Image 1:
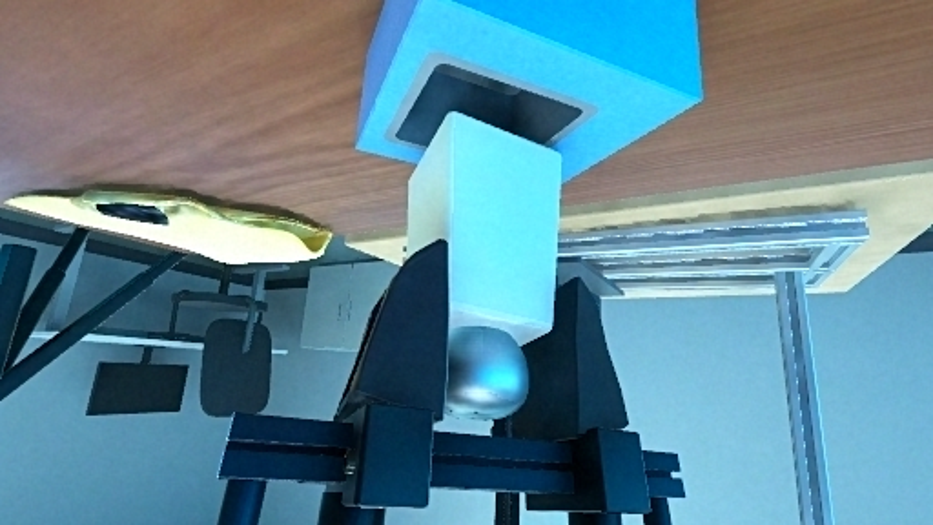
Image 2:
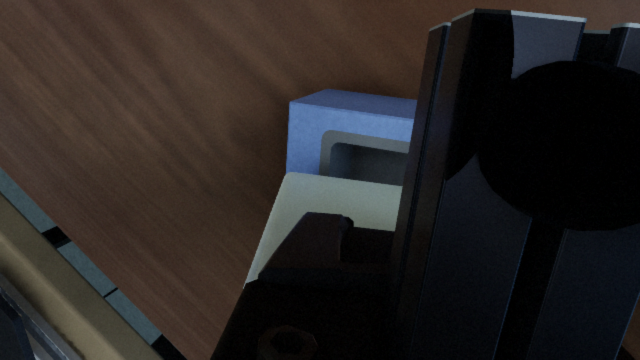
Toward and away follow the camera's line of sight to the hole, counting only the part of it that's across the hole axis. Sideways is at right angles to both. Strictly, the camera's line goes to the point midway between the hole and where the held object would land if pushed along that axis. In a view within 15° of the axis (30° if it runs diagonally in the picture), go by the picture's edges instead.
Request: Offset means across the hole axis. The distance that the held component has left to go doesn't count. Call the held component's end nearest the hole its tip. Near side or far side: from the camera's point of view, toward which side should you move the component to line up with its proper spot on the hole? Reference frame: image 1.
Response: Near side
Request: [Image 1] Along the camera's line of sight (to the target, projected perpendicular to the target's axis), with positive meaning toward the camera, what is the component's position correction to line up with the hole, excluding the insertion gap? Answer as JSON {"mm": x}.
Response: {"mm": 14.4}
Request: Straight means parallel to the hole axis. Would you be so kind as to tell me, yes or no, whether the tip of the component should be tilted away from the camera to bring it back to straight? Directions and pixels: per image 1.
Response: No
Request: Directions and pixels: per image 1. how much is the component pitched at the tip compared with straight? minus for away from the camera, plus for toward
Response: -14.8°
